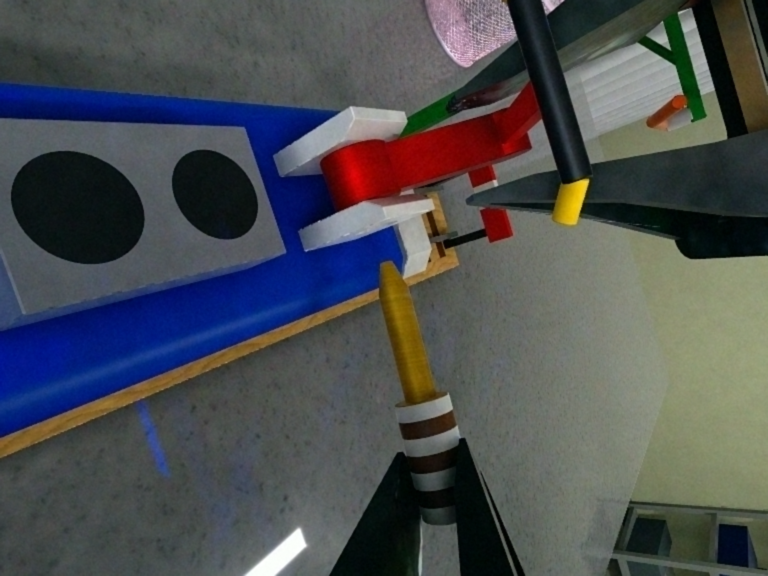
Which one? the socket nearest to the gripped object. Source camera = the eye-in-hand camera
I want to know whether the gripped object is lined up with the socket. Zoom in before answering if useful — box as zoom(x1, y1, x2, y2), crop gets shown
zoom(270, 190, 480, 400)
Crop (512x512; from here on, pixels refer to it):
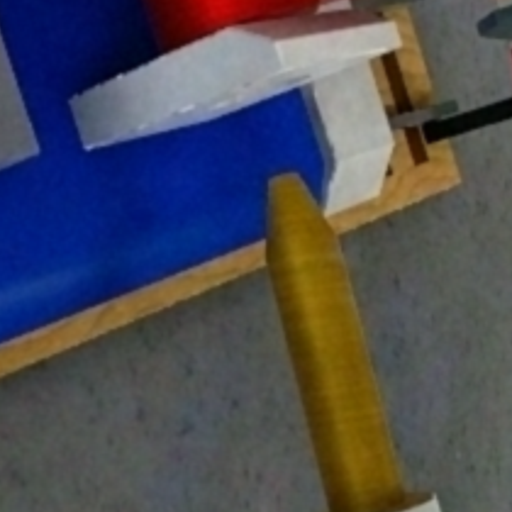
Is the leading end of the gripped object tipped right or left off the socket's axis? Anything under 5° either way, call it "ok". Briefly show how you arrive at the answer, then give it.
Leading end at (283, 176)
30 mm back along its center line: (354, 456)
If it were straight, that would be at (364, 444)
The difference has a component of 12.0 px left
At about 9.51 px/mm, that's 12.0 / 9.51 = 1.3 mm
Its tail end leans asin(1.3 / 30) = 2° that way, so its leading end points right
Answer: ok
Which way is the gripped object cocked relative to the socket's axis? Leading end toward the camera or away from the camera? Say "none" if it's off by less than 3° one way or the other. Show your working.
If it were straight, the gripped object would be seen about 91° from end-on
It's seen about 80° from end-on
Its tail end leans 91 - 80 = 11° toward the camera, so its leading end points away from the camera
Answer: away
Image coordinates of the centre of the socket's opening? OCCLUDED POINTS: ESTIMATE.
(261, 90)
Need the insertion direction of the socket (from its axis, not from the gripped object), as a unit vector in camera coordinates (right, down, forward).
[-0.29, -0.95, -0.07]
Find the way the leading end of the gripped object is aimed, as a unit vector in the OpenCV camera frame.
[-0.25, -0.96, 0.12]
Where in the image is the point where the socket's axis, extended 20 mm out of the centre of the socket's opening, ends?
(315, 268)
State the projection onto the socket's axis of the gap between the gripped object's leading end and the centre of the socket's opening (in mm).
9.5 mm
